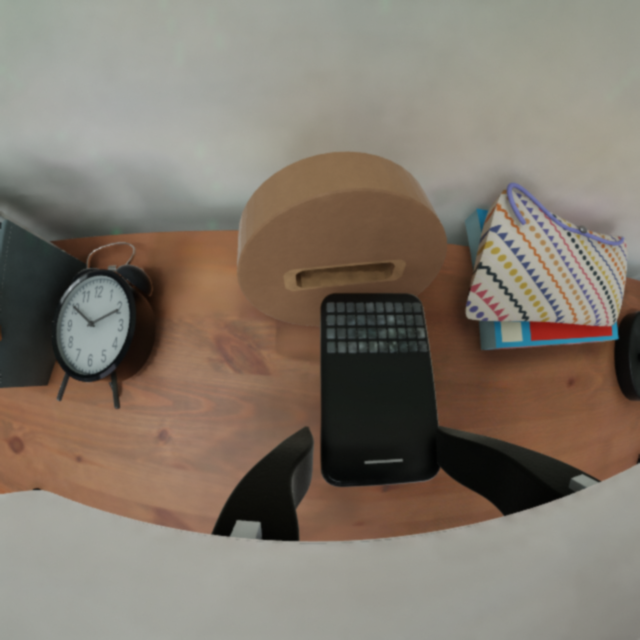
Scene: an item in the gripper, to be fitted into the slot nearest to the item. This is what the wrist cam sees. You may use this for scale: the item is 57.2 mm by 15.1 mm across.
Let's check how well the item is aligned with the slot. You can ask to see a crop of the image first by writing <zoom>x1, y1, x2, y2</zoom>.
<zoom>150, 210, 530, 590</zoom>
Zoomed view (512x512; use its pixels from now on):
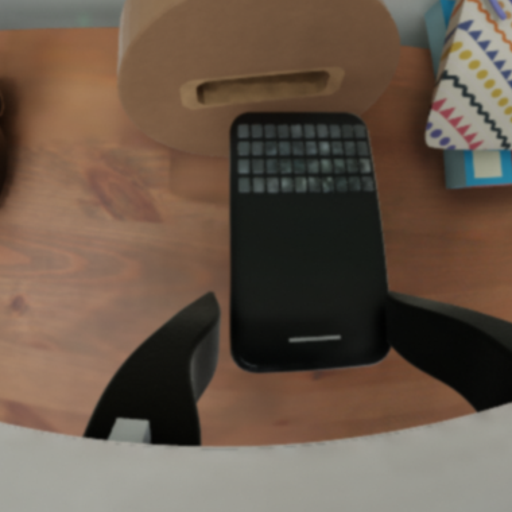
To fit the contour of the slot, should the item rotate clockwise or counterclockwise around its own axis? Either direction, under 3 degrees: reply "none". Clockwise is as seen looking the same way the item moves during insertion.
none
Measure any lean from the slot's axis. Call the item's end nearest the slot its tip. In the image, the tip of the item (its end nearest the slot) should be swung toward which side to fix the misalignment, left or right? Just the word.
left
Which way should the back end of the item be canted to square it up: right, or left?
It should be canted right.
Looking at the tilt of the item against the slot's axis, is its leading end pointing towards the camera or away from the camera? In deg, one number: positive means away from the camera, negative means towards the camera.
-1
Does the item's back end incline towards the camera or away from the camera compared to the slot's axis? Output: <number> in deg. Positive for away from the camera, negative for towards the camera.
1
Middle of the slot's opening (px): [263, 87]
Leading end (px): [297, 117]
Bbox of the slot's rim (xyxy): [196, 70, 329, 105]
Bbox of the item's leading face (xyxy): [238, 109, 357, 124]
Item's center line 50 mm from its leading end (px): [306, 233]
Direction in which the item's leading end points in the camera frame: [0.00, -0.89, 0.45]
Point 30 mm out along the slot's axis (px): [276, 146]
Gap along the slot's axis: 17.5 mm
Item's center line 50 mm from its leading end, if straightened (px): [324, 230]
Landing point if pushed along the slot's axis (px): [289, 84]
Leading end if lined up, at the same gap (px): [271, 120]
